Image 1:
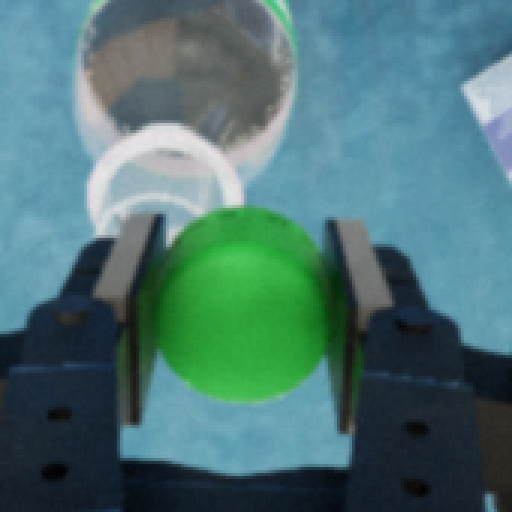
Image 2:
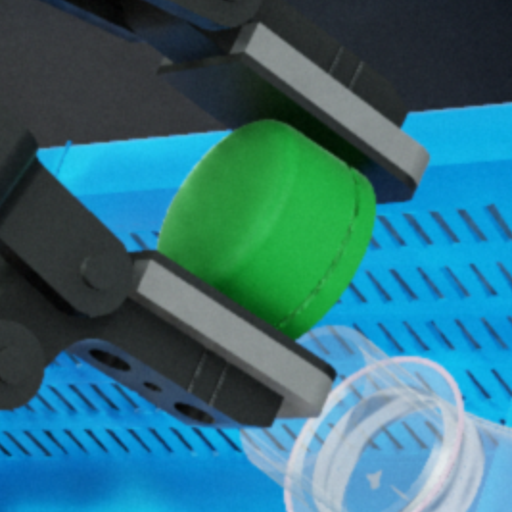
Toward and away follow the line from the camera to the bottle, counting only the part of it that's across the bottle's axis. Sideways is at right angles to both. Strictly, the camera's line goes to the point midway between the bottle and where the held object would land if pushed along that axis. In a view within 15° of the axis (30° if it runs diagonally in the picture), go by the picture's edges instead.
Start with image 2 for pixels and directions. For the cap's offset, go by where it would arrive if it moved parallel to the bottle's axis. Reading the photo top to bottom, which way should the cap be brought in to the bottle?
Toward the bottom
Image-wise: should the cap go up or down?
Down
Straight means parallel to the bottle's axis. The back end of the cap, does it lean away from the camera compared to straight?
Yes
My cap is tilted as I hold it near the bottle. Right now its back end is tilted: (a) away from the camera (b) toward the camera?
a
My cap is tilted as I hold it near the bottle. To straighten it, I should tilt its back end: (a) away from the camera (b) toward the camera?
b
